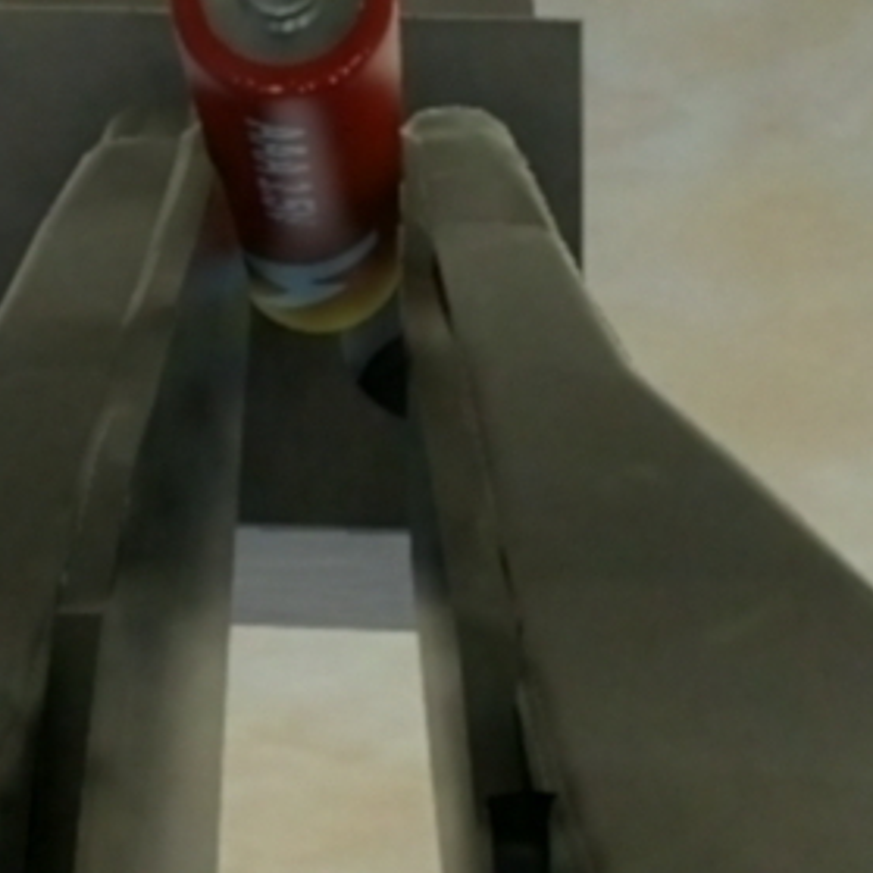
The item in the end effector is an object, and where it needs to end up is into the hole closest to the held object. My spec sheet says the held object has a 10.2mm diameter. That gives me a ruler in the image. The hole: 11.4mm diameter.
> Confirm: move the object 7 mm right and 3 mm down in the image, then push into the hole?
Yes. It's already straight, so go ahead.

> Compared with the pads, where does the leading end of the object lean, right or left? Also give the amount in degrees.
0°

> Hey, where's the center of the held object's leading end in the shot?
(320, 250)

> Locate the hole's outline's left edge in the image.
(340, 333)

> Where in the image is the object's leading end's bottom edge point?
(320, 335)

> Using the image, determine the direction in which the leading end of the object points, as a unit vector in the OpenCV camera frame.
[0.05, 0.43, 0.90]

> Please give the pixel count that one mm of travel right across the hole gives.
16.0

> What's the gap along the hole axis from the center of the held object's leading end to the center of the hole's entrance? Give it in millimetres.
Unclear from nearly end-on: about 1 to 18 mm. A side view would settle it.
